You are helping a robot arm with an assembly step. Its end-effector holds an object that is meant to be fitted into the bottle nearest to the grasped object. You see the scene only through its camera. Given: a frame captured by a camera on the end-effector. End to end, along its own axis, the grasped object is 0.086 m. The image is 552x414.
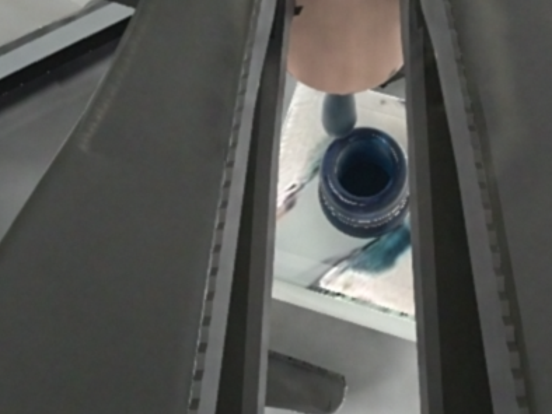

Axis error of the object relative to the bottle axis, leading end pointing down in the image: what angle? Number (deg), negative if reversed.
8
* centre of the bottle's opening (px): [363, 167]
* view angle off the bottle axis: 14°
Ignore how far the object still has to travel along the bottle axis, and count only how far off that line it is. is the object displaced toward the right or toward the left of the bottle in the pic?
toward the left
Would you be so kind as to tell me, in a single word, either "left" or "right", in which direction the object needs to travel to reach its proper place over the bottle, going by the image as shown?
right
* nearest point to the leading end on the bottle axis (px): [363, 158]
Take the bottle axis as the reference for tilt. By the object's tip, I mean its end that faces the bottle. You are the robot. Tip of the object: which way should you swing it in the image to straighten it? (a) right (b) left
a
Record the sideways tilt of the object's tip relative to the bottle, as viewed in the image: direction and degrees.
Left, 3°
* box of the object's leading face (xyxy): [321, 110, 355, 141]
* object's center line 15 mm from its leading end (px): [340, 72]
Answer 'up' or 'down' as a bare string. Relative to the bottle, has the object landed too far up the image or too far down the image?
up
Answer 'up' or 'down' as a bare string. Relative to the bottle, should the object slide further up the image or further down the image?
down
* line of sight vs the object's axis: 24°
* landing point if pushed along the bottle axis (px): [339, 136]
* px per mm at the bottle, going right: 7.6
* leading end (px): [338, 126]
